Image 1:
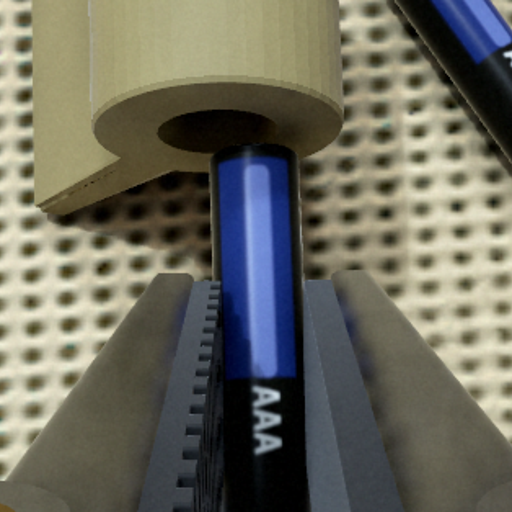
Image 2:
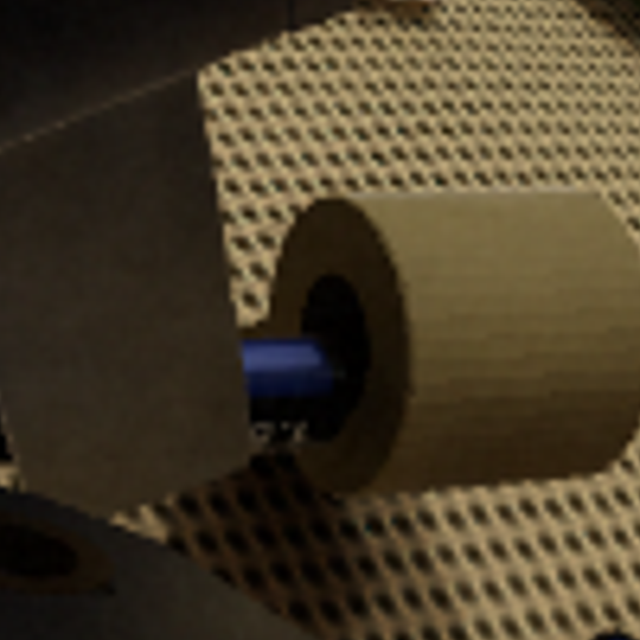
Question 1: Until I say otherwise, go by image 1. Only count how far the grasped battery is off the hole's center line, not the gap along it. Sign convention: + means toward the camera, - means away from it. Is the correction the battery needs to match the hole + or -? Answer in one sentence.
The correction is +.

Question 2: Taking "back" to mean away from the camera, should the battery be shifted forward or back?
forward

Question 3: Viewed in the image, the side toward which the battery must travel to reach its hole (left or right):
Left

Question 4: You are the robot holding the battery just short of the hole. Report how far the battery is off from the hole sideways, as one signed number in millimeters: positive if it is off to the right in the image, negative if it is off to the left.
+4.1 mm
